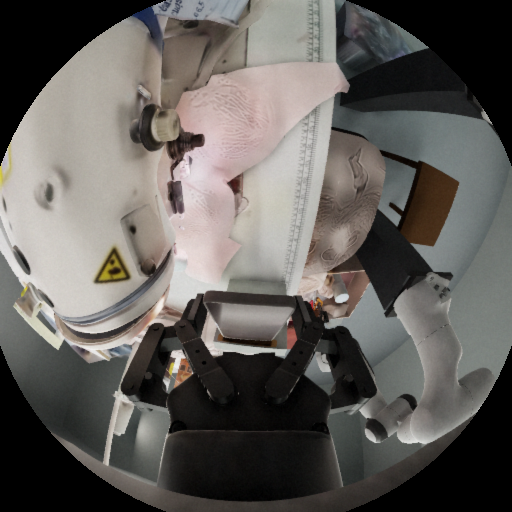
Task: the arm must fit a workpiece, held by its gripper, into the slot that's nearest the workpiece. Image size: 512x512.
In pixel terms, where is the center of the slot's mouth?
(247,340)
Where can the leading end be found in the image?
(248,336)
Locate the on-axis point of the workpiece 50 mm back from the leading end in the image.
(248,329)
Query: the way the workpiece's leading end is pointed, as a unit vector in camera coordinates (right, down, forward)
[-0.05, 0.58, 0.81]
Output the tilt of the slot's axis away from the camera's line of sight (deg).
26.2°
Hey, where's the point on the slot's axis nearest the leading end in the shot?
(247,338)
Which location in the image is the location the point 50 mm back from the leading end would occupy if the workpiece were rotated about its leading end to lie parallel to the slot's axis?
(248,319)
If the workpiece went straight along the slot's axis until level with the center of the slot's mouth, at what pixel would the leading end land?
(248,338)
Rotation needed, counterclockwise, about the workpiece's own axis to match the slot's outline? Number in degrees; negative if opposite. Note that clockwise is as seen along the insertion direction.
-3.4
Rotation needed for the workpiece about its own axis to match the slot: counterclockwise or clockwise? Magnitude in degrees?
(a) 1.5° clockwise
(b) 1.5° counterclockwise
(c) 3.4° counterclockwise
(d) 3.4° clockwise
d
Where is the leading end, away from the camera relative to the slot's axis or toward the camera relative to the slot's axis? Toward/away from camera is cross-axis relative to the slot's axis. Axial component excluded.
away
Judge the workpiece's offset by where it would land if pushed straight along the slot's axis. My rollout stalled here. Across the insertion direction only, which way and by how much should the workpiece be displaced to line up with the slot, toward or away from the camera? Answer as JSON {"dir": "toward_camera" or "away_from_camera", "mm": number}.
{"dir": "toward_camera", "mm": 3.9}
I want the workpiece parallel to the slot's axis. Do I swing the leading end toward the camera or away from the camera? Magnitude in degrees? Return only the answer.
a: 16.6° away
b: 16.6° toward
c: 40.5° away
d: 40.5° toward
b
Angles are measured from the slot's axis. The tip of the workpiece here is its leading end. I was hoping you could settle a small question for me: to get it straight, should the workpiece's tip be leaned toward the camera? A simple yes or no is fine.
Yes
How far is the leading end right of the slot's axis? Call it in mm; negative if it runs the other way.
1.5
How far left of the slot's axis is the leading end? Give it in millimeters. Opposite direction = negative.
-1.5
